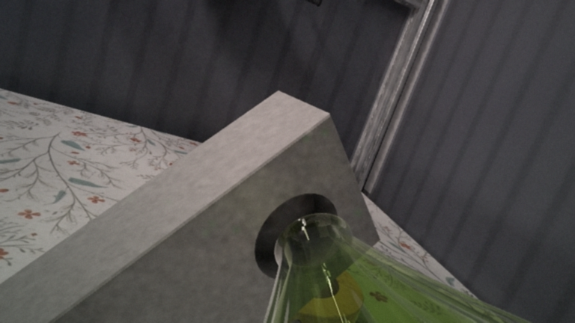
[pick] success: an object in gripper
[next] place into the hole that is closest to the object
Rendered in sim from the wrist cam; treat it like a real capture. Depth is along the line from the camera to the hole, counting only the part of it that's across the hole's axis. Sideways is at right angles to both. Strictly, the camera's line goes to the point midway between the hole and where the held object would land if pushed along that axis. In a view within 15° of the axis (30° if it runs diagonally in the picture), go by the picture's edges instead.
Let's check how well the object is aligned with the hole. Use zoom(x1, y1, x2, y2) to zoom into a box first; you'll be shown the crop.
zoom(210, 93, 440, 323)
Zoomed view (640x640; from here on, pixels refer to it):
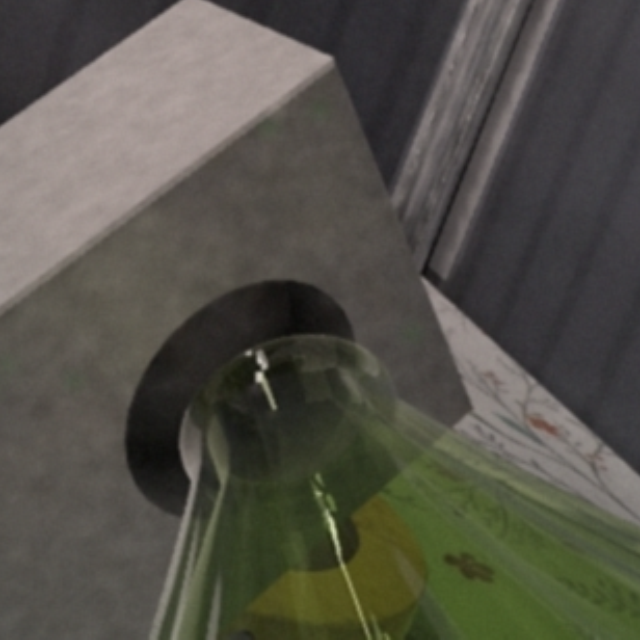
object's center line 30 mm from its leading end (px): (359, 595)
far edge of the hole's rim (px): (311, 463)
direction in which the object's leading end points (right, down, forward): [-0.23, -0.50, 0.83]
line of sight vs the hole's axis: 46.3°
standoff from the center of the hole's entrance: 13.5 mm
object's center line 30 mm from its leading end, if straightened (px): (430, 552)
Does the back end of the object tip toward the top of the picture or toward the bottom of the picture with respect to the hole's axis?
down
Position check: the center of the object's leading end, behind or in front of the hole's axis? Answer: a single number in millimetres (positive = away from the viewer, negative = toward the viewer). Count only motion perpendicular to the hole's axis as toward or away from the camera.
-6.5
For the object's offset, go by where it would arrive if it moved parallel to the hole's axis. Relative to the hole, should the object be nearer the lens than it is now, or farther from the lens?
Farther
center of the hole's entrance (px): (247, 403)
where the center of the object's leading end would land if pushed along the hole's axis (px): (235, 370)
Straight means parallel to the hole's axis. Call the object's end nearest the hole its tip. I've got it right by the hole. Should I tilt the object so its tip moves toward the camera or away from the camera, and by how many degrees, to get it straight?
Tip toward the camera, 5.3°
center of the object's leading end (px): (286, 418)
